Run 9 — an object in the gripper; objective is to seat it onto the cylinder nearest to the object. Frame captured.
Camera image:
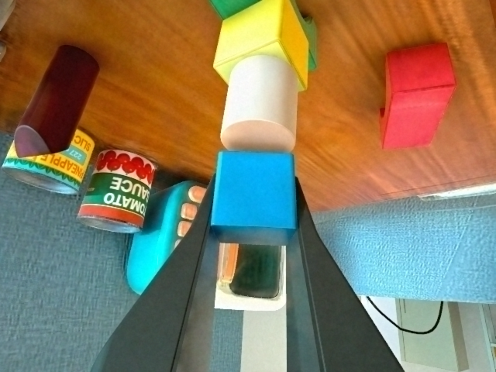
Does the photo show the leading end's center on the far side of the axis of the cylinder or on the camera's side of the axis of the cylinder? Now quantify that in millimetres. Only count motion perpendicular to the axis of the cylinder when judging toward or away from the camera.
14.6 mm to the far side

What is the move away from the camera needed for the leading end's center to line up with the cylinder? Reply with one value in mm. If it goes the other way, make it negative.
-14.6

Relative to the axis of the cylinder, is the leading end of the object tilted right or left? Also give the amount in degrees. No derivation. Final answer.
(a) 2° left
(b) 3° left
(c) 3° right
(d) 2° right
b

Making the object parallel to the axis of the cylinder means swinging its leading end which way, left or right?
right

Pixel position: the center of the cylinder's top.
x=257, y=142

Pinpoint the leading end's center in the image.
x=255, y=169

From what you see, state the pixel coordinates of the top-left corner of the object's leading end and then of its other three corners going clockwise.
x=217, y=150, x=294, y=152, x=285, y=184, x=223, y=181

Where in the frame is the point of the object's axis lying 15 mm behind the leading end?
x=254, y=202

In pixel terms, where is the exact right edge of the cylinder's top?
x=295, y=146

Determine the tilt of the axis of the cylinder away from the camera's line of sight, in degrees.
58

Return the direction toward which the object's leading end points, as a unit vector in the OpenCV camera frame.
[0.04, -0.91, 0.40]

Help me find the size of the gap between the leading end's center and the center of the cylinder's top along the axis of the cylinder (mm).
3.9

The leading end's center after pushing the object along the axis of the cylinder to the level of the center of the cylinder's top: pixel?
x=256, y=160

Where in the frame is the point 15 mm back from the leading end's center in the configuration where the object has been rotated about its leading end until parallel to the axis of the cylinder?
x=251, y=202
